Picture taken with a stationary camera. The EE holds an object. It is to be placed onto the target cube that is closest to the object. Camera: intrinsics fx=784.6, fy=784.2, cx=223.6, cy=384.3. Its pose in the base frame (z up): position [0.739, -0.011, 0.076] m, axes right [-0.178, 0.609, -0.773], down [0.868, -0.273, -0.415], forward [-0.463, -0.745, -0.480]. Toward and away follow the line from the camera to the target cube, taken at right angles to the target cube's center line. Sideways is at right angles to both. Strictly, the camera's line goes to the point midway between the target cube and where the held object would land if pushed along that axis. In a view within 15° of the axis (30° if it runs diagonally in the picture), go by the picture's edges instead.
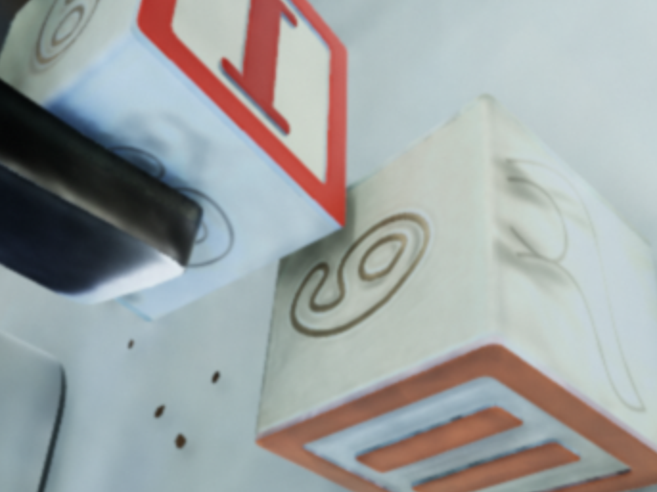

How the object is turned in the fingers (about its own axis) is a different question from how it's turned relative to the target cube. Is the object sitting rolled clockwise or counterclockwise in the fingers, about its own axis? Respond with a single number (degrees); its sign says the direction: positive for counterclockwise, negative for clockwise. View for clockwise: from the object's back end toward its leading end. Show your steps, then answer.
Across its leading end, its midline runs from (164, 239) to (349, 130)
Square in the fingers, that would run from (169, 219) to (345, 154)
So it's rolled about 13° counterclockwise
Answer: +13
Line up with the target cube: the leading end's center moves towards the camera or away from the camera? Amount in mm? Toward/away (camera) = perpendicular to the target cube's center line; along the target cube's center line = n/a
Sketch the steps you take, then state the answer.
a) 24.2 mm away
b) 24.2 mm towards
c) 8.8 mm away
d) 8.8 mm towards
Leading end at (247, 190), target cube at (363, 273)
Gap along the axis ≈ 5.6 mm
Pushed straight on, it lands at (280, 213)
Its miss has a component of 101.0 px away from the camera
Scale that way ≈ 4.18 px/mm
Offset = 101.0 / 4.18 = 24.2 mm
Answer: b
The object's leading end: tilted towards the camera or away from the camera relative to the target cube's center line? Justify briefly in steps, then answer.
If it were straight, the object would be seen about 67° from end-on
It's seen about 60° from end-on
Its back end leans 67 - 60 = 7° towards the camera, so its leading end points away from the camera
Answer: Away
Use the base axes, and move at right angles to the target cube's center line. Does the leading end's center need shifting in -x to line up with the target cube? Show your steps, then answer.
Move down in the image ≈ 0.1 mm, along [0.69, -0.72, 0.00]
Move away from the camera ≈ -24.1 mm, along [-0.72, -0.69, 0.00]
x: 0.1 × 0.69 + -24.1 × -0.72 = 17.4 mm
Answer: No
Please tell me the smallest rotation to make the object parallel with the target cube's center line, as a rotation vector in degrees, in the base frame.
[8, -1, 0]
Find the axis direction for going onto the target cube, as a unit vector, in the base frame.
[0.00, 0.00, -1.00]
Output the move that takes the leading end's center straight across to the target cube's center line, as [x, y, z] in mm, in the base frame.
[17.5, 16.7, 0.0]
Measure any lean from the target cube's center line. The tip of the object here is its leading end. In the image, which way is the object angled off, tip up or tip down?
Tip down
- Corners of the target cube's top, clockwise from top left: (280, 230), (488, 87), (497, 341), (249, 444)
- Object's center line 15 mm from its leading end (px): (160, 114)
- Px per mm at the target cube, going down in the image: 10.0
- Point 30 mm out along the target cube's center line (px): (119, 101)
